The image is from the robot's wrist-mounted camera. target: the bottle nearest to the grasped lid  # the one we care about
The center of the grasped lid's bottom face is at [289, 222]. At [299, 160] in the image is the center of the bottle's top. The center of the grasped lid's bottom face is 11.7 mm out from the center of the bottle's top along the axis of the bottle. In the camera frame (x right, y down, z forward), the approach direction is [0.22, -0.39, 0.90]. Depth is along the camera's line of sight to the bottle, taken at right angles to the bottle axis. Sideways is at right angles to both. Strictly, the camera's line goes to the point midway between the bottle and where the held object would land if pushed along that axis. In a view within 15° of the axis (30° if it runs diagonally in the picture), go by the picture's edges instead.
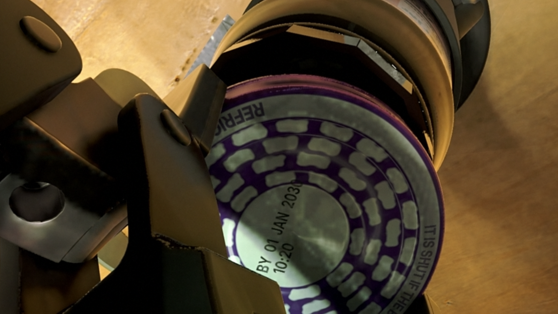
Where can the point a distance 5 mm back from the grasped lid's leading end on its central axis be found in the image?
[292, 232]
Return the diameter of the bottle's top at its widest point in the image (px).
255 px
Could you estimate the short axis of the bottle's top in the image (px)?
227 px
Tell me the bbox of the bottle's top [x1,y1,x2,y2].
[180, 33, 430, 267]
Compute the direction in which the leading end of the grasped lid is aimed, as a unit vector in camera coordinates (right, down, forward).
[-0.12, -0.31, 0.94]
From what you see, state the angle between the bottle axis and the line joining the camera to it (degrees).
27°
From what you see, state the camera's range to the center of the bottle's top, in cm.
13.6 cm
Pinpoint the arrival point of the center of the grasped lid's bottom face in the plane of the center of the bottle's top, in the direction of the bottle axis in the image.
[300, 198]
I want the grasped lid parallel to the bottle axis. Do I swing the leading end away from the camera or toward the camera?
Toward
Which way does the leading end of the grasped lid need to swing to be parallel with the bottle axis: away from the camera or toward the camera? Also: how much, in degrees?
Toward, 13°
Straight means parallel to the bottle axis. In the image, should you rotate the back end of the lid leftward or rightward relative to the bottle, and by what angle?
Leftward, 16°
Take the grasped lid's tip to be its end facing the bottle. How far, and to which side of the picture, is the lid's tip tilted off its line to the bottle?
16° to the left
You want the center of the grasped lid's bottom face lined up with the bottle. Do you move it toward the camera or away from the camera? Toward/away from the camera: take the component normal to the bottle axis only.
Toward
